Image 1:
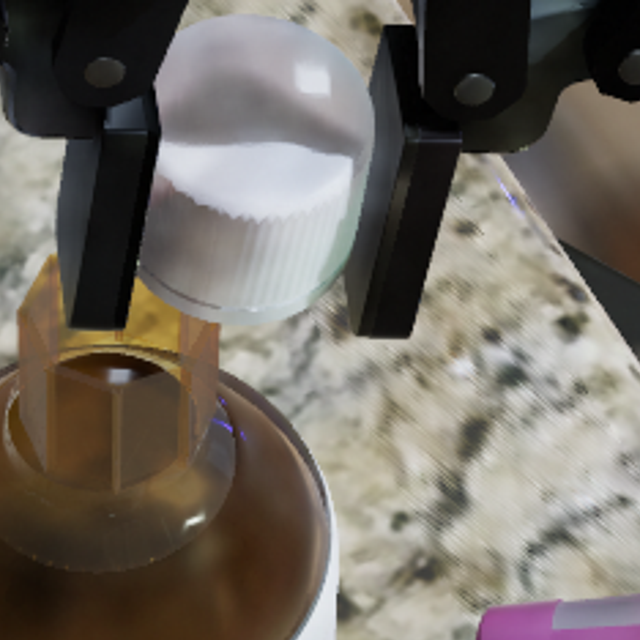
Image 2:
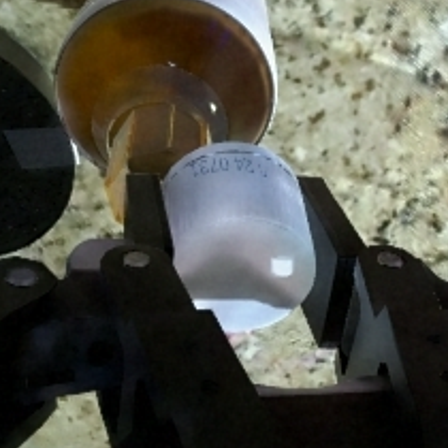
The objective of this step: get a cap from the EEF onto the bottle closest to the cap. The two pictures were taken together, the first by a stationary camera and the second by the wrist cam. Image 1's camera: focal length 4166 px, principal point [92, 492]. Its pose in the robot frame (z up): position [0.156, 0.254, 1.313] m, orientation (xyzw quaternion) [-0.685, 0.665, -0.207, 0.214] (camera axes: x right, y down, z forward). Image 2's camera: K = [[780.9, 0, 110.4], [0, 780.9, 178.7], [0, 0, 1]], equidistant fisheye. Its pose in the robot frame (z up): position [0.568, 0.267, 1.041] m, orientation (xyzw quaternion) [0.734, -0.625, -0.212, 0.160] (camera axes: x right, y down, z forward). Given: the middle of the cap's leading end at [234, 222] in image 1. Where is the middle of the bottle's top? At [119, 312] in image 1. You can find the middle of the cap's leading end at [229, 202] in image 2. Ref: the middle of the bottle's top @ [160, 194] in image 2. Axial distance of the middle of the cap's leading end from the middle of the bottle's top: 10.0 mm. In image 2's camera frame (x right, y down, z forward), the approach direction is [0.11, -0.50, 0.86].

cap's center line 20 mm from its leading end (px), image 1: [249, 132]
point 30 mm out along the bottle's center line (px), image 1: [119, 163]
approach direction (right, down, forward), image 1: [0.00, 0.57, 0.82]
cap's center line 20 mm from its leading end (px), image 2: [235, 265]
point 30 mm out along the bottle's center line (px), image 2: [151, 274]
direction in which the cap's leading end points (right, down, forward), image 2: [0.06, -0.58, 0.81]
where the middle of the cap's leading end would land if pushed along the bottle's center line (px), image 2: [228, 178]
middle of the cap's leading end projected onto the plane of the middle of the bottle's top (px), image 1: [232, 271]

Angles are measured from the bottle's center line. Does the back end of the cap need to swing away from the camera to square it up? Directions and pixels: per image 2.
No

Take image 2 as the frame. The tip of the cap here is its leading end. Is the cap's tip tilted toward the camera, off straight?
Yes.

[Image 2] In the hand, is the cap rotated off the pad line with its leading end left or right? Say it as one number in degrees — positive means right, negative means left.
4

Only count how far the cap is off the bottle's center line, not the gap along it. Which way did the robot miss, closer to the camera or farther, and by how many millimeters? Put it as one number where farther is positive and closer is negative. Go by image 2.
-4.8 mm

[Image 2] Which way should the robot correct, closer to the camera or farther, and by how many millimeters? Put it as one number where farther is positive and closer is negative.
+4.8 mm

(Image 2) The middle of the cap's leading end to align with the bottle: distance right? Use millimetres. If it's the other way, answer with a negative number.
-15.3

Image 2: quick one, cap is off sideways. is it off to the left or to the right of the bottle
to the right
